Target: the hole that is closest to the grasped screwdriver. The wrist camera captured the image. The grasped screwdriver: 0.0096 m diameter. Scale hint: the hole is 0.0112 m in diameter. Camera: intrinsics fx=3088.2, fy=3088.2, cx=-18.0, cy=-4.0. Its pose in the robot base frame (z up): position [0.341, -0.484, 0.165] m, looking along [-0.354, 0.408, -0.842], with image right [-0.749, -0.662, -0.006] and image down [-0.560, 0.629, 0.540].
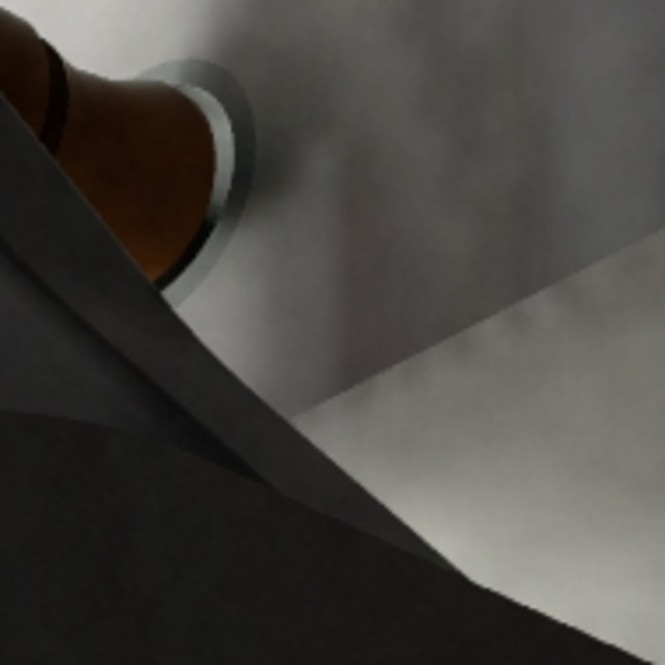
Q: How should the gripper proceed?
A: Tilt the grasped screwdriver's tail end 4 degrees up in the image and 4 degrees away from the camera, pivoting on its leading end. Move the grasped screwdriver 5 mm away from the camera. Then slide it straight in.
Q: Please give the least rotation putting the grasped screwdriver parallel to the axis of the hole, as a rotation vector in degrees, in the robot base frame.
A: [0, 5, -1]
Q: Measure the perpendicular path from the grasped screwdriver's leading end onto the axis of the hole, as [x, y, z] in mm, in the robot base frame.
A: [1.0, 2.8, -4.2]
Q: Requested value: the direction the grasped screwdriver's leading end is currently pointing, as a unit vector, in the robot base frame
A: [-0.95, -0.02, -0.32]
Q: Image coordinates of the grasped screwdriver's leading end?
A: (144, 192)
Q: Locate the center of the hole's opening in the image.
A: (144, 196)
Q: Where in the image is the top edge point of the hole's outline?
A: (202, 89)
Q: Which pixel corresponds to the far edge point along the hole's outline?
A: (81, 161)
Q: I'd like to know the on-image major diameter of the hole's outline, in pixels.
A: 242
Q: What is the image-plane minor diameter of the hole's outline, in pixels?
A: 147
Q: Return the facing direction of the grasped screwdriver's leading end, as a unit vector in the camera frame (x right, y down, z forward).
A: [0.72, 0.34, 0.60]
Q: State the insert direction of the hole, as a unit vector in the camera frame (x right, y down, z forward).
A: [0.73, 0.41, 0.55]
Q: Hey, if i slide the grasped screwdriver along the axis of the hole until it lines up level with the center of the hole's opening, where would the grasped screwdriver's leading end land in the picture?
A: (207, 226)
